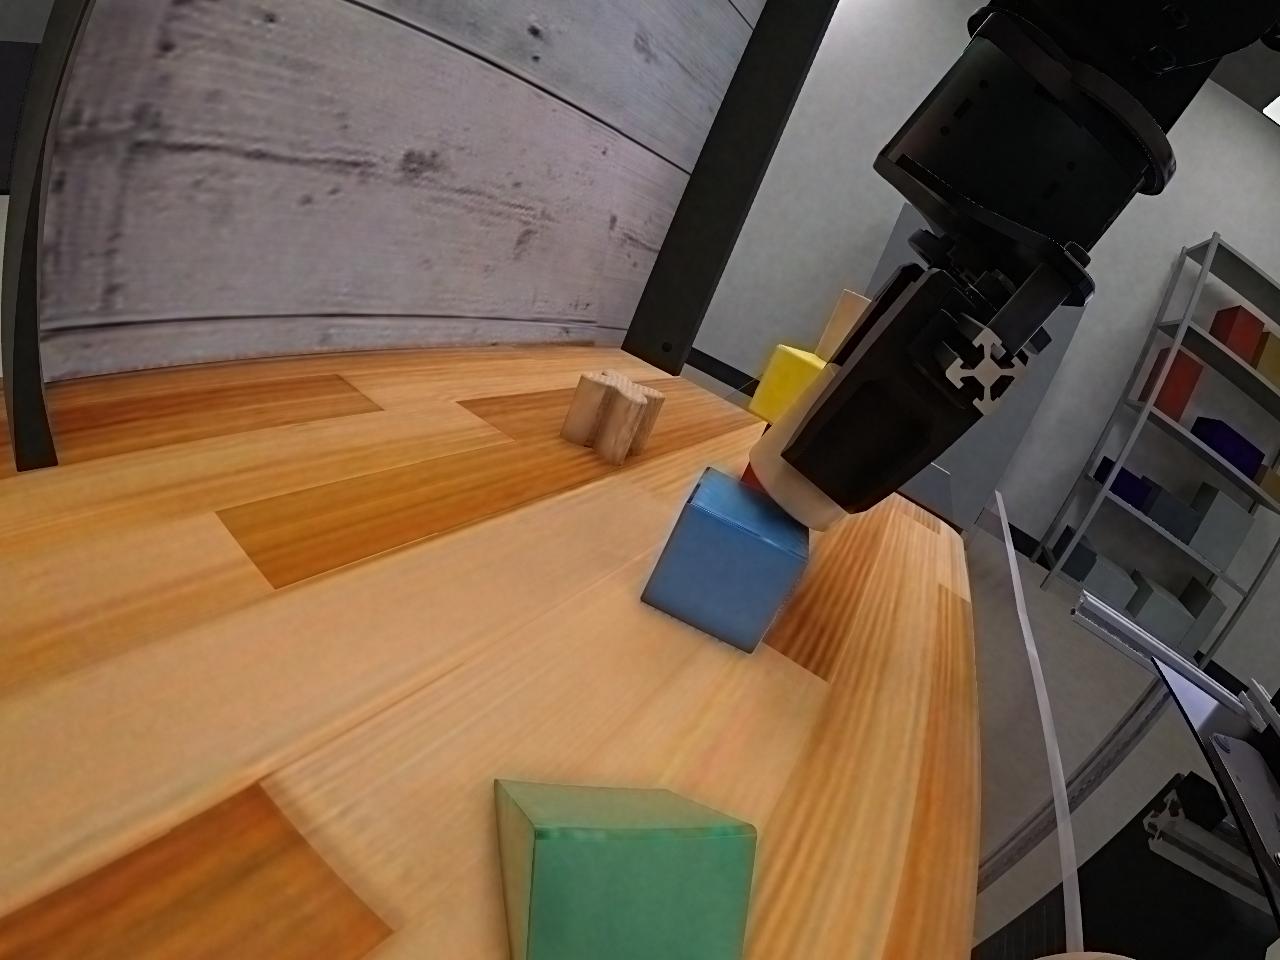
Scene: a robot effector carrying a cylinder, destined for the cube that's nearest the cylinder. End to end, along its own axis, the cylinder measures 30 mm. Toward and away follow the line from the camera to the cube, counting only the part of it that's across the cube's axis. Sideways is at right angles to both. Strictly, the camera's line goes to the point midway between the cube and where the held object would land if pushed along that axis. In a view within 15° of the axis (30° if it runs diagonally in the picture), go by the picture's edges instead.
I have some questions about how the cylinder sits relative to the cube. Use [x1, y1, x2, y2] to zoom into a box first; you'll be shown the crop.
[590, 340, 920, 670]
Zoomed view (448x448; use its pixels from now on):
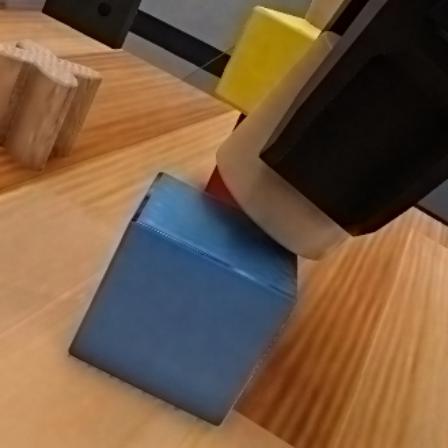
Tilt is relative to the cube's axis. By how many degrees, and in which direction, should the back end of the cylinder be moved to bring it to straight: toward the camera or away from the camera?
4.3°, away from the camera
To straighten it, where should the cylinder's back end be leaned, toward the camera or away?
It should be leaned away from the camera.
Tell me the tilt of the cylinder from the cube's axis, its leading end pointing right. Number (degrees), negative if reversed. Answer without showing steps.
-16.2
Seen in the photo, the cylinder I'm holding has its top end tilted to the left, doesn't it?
No
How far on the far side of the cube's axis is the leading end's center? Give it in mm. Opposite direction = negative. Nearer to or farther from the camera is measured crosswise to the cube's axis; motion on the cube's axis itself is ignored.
12.0
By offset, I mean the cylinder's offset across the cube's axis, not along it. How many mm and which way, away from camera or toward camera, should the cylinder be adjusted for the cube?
12.0 mm toward the camera.
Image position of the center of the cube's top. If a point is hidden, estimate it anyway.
(223, 229)
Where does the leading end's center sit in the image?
(273, 202)
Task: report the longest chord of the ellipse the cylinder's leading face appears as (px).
155 px
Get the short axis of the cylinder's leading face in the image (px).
53 px
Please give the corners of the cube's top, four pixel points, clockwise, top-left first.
(159, 168), (300, 237), (299, 301), (129, 218)
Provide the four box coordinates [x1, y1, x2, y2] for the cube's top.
[129, 168, 300, 301]
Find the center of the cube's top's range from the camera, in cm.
14.6 cm
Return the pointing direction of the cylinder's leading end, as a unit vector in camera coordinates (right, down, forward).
[-0.56, 0.67, 0.49]
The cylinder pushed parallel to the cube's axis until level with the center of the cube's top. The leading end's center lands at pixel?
(261, 224)
